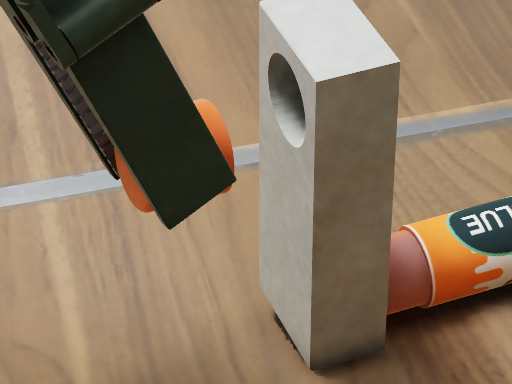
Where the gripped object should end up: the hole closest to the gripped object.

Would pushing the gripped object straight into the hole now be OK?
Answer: Not yet. Tilt the gripped object's back end 5.4° away from the camera, pivoting on its leading end. Shift the gripped object 7.7 mm up in the image and 5.6 mm away from the camera. Then guide it straight in.
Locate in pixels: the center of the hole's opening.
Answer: x=286, y=100
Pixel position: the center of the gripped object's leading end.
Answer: x=213, y=145
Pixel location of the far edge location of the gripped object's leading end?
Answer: x=196, y=149
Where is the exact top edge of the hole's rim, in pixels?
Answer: x=274, y=52
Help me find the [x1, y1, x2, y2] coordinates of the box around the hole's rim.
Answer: [268, 52, 305, 147]
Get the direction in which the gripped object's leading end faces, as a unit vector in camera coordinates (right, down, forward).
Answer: [0.90, -0.24, 0.38]
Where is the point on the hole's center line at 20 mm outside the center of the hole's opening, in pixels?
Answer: x=222, y=116
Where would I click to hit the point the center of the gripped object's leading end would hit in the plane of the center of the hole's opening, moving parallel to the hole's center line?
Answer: x=298, y=124
